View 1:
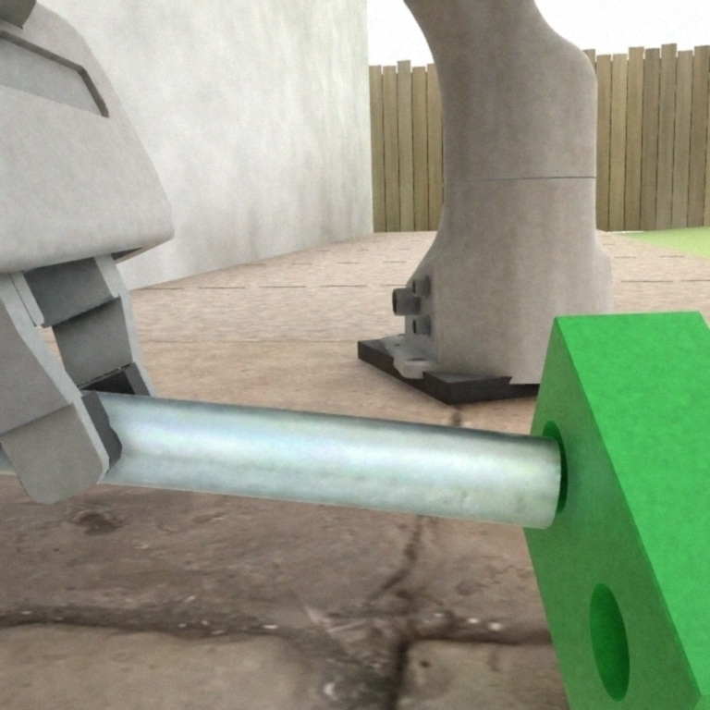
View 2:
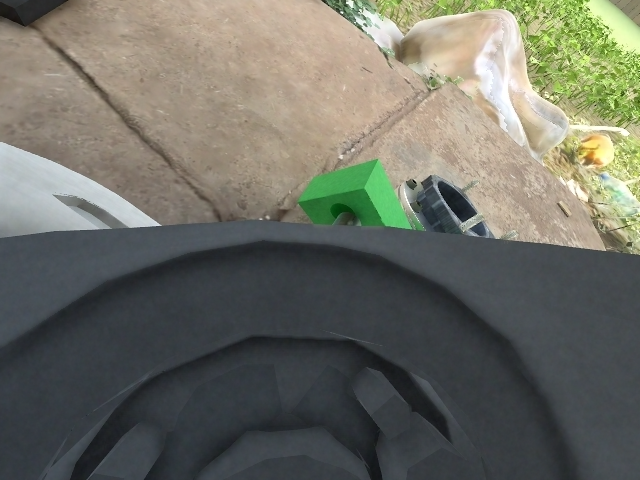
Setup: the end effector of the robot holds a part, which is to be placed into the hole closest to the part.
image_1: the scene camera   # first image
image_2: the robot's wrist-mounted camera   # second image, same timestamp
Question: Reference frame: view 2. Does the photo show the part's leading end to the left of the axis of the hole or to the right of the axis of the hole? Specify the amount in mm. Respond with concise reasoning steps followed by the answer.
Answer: Leading end at (349,222), hole at (342,213)
Gap along the axis ≈ 3.0 mm
Pushed straight in, it lands at (350,219)
Its miss has a component of 9.8 px right
Scale that way ≈ 1.19 px/mm
Offset = 9.8 / 1.19 = 8.2 mm
So: 8.2 mm right

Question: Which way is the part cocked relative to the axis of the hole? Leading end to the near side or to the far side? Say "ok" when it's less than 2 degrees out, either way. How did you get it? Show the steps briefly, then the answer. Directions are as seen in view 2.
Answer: If it were straight, the part would be seen about 53° from end-on
It's seen about 45° from end-on
Its tail end leans 53 - 45 = 8° to the near side, so its leading end points to the far side
So: Far side

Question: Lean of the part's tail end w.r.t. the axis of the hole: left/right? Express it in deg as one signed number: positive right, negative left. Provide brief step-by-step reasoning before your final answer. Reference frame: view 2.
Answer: Leading end at (349,222)
10 mm back along its center line: (344,229)
If it were straight, that would be at (345,231)
The difference has a component of 0.8 px left
At about 1.22 px/mm, that's 0.8 / 1.22 = 0.7 mm
Its tail end leans asin(0.7 / 10) = 4° that way, so its leading end points right
So: -4

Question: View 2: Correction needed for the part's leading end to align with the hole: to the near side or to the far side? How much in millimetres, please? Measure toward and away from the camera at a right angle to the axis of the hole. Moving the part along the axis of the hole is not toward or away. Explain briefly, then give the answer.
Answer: View 2: leading end at (349,222), hole at (342,213)
View 1: leading end at (551,483), hole at (553,467)
Let g be the gap along the axis, d the offset away from view 2's camera, and s the offset to the right in view 2
s ≈ 8.3 mm
In view 2 it looks 3.9 mm out along the axis: 0.78 g + 0.62 d - 0.02 s = 3.9
In view 1 it looks 3.7 mm across the axis (down is positive): 0.99 d + 0.13 s = 3.7
Solving: g = 3.1 mm, d = 2.6 mm
So: 2.6 mm to the near side
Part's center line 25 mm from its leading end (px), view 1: (445,472)
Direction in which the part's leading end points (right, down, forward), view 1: [1.00, 0.10, -0.01]
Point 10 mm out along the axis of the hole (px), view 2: (338,222)
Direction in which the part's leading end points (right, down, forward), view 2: [0.44, -0.65, 0.62]
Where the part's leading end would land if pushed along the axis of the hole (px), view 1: (564,482)

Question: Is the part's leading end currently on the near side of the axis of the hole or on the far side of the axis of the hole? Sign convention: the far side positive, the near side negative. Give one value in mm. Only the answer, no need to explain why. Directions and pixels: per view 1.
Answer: -7.8

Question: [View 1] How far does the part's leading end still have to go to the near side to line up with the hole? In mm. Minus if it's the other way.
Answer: -7.8

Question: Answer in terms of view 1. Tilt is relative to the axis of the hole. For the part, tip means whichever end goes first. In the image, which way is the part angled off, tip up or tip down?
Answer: Tip down
